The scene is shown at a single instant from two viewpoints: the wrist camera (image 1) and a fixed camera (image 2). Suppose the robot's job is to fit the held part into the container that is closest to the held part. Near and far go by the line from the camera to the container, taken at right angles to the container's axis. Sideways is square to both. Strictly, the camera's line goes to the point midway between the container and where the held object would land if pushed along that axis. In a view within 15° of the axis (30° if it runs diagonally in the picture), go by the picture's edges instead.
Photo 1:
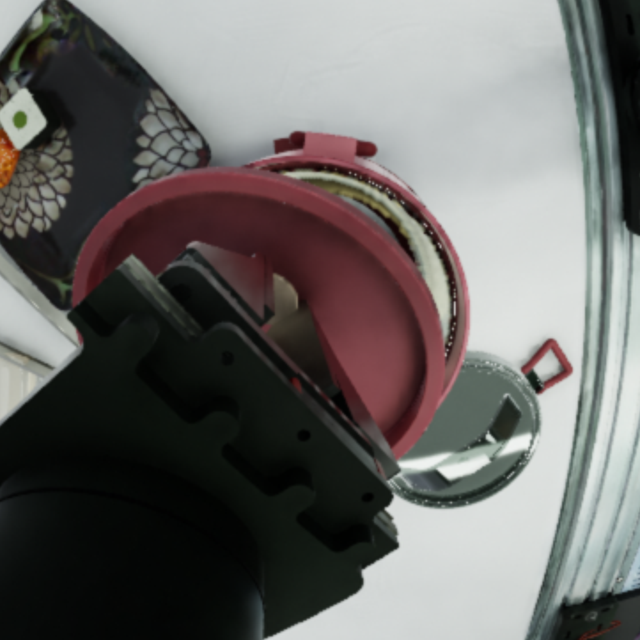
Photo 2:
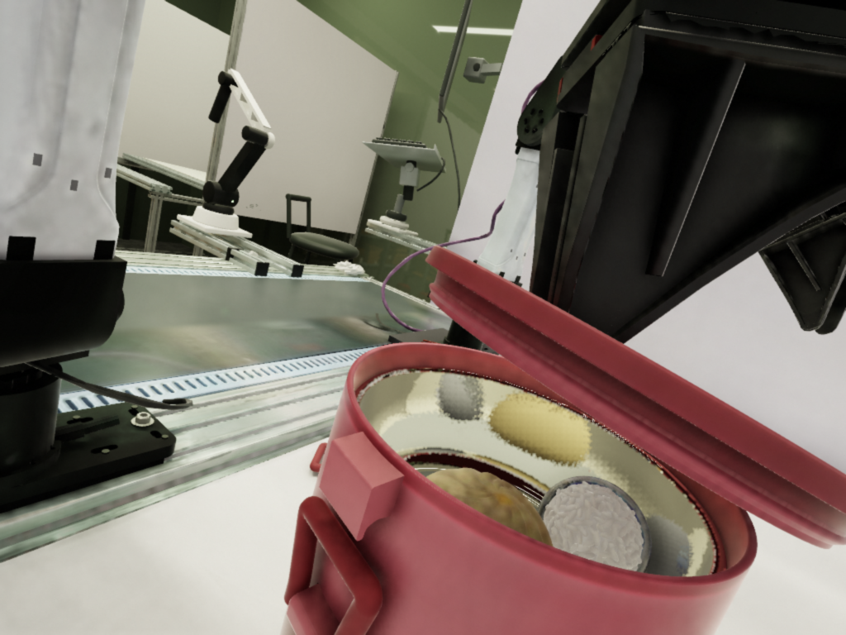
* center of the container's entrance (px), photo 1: (300, 329)
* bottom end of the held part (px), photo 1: (252, 341)
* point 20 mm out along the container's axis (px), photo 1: (294, 347)
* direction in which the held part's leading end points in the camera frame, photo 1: [0.34, -0.40, 0.85]
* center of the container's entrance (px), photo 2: (535, 419)
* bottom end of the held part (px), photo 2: (595, 394)
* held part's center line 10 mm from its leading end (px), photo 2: (612, 369)
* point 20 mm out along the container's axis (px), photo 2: (554, 371)
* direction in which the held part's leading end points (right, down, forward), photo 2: [-0.51, 0.85, 0.12]
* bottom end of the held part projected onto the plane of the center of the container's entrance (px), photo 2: (574, 444)
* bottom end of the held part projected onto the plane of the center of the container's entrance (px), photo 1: (261, 324)
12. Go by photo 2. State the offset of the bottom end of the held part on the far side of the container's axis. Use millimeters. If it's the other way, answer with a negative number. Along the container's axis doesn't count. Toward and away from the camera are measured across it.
-6
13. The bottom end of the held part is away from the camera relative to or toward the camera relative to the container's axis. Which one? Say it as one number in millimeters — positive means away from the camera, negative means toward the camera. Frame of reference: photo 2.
-6
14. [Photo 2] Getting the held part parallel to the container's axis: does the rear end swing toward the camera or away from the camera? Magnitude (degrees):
11° toward
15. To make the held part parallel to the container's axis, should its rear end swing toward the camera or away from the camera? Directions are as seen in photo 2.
toward
